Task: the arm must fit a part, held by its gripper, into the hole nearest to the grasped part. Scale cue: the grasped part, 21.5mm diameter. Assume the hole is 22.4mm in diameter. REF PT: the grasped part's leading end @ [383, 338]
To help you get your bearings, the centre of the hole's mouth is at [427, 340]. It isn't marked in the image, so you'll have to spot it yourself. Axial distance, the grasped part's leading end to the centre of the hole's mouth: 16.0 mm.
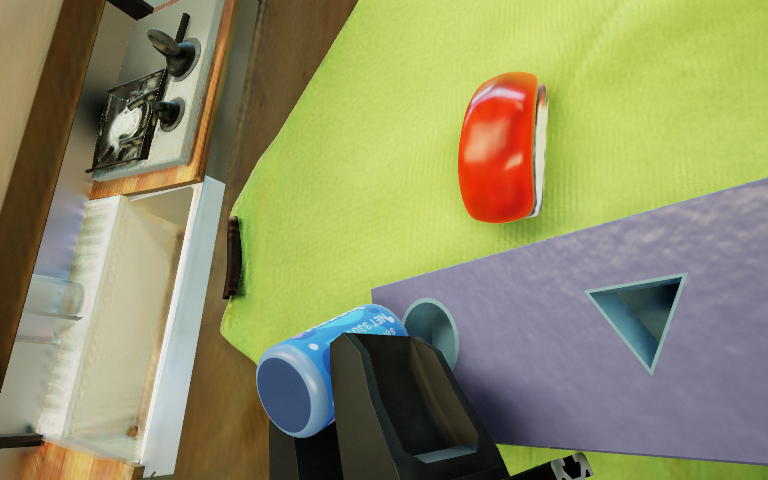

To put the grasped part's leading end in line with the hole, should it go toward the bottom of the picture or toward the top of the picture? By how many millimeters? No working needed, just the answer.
down, 1.5 mm
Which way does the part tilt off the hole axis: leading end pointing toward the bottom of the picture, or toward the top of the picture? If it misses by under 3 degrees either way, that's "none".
up
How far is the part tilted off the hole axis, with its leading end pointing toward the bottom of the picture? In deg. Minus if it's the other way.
-17
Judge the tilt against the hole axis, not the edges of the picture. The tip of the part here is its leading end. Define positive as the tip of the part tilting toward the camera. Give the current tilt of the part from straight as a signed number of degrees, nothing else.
-12
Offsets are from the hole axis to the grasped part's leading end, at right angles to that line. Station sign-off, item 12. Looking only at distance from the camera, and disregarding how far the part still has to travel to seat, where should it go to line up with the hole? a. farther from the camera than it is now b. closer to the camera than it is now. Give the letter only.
b
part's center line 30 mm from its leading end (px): [306, 382]
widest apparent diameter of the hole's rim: 77 px
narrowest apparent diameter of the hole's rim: 52 px
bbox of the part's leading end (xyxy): [354, 303, 413, 373]
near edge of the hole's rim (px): [455, 338]
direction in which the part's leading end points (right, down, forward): [0.59, -0.18, 0.79]
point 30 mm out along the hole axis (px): [343, 347]
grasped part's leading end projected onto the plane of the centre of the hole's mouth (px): [425, 335]
